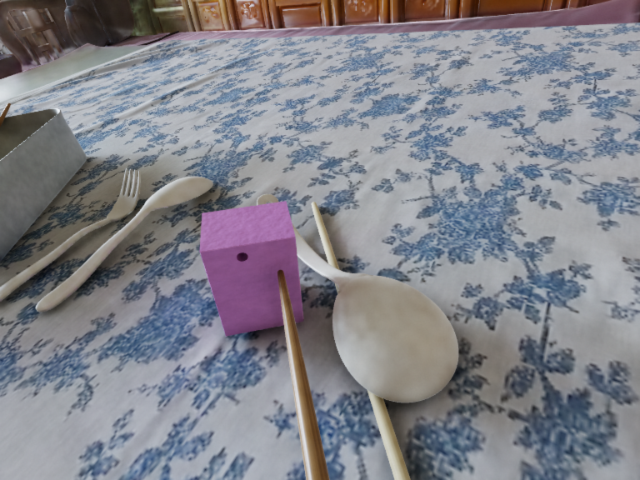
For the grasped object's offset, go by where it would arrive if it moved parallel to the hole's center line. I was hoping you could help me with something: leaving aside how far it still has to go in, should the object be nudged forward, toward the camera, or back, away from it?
forward
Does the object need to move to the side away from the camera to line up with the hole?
No
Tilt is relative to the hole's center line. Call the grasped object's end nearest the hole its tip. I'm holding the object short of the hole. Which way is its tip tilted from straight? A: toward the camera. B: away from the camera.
B
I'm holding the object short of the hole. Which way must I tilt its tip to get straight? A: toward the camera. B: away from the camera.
A
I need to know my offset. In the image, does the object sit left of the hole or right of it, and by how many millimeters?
Right of it, 16.3 mm
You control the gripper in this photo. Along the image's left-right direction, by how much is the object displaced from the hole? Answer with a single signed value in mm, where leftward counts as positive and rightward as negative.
-16.3 mm
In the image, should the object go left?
Yes
